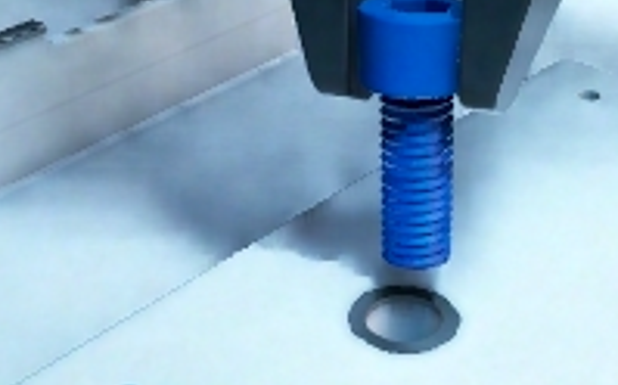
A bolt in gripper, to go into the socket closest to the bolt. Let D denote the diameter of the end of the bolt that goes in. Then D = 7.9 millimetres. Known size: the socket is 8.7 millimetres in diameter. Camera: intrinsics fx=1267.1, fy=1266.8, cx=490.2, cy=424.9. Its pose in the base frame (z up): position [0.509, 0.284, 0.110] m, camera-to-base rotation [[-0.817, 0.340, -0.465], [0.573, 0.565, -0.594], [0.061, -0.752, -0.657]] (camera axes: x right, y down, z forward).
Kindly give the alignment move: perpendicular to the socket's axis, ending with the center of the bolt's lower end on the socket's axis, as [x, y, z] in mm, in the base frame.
[3.4, 3.1, 0.0]

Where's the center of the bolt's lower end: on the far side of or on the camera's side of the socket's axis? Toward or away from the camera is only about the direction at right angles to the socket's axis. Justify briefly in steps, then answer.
Bottom at [416, 257], socket at [404, 318]
Gap along the axis ≈ 5.3 mm
Pushed straight in, it lands at [415, 295]
Its miss has a component of 23.1 px away from the camera
Scale that way ≈ 5.14 px/mm
Offset = 23.1 / 5.14 = 4.5 mm
Final answer: Far side

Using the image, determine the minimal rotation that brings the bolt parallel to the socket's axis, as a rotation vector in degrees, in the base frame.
[-8, 4, 0]

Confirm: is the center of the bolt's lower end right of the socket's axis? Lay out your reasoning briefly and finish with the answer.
Bottom at [416, 257], socket at [404, 318]
Gap along the axis ≈ 5.3 mm
Pushed straight in, it lands at [415, 295]
Its miss has a component of 10.3 px right
Scale that way ≈ 8.75 px/mm
Offset = 10.3 / 8.75 = 1.2 mm
Final answer: Yes

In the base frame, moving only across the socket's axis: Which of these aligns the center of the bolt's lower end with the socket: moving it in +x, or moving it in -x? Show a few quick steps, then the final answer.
Move right ≈ -1.2 mm, along [-0.84, 0.55, 0.00]
Move away from the camera ≈ -4.5 mm, along [-0.55, -0.84, 0.00]
x: -1.2 × -0.84 + -4.5 × -0.55 = 3.5 mm
Final answer: +x

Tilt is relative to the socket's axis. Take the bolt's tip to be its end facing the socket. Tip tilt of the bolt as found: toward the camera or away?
As found, the tip is tilted 9° toward the camera.

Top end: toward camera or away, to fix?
toward

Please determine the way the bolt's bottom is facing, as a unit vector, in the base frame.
[0.07, 0.15, -0.99]

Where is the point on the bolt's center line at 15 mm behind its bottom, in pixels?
[417, 128]

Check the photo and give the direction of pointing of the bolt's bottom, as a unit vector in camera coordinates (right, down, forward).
[-0.04, 0.85, 0.53]

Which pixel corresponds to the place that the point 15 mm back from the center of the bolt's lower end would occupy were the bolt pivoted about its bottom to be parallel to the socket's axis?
[419, 137]
